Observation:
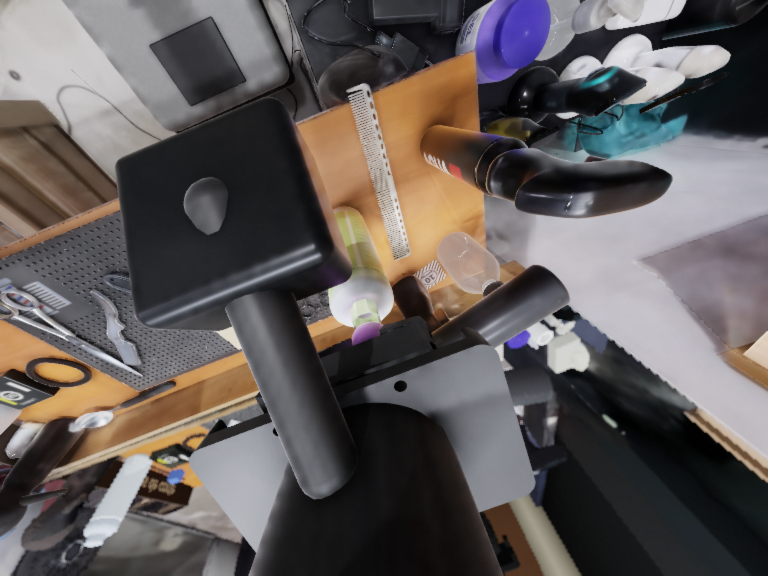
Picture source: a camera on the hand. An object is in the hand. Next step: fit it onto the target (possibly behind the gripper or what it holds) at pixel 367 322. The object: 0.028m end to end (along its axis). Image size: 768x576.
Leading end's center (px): (370, 335)
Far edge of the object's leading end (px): (373, 349)
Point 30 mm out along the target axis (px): (374, 354)
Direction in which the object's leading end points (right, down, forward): [-0.17, -0.48, 0.86]
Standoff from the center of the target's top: 6 mm
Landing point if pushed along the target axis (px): (369, 330)
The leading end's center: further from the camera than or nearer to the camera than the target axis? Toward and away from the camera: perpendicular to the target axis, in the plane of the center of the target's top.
Further
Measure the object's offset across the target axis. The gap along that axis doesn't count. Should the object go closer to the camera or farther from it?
Closer
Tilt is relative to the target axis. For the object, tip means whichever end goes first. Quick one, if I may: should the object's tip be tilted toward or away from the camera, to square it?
Toward
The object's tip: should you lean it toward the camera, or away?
toward
